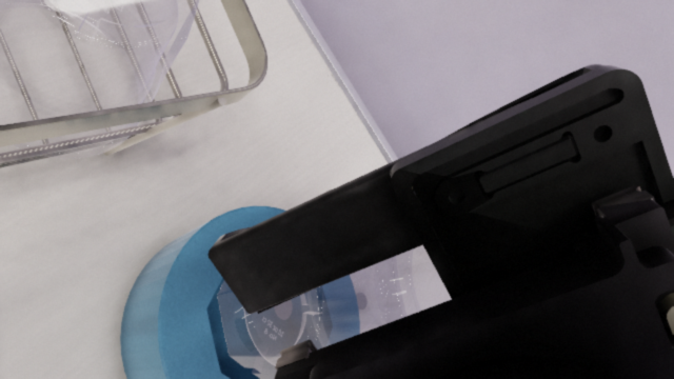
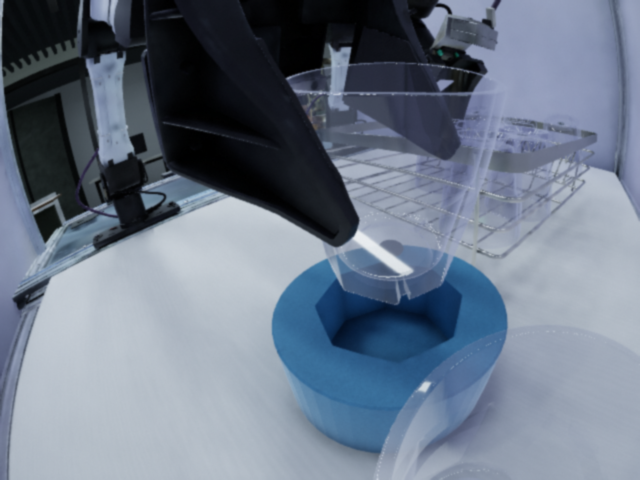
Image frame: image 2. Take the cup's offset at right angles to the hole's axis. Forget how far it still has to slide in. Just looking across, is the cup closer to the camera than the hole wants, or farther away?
farther away
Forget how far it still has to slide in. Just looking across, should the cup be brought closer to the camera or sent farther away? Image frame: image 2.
closer
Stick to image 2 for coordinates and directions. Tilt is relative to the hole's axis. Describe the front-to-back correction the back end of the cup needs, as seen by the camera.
Leaning away from the camera
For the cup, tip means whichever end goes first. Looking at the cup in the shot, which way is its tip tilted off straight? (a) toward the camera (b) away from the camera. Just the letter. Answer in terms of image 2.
b
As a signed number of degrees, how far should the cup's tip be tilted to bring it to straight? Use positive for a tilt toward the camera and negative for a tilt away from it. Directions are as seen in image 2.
+13°
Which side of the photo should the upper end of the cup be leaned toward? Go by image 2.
The left.
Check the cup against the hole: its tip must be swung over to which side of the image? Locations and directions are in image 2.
Right
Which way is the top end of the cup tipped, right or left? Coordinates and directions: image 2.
It's tipped right.
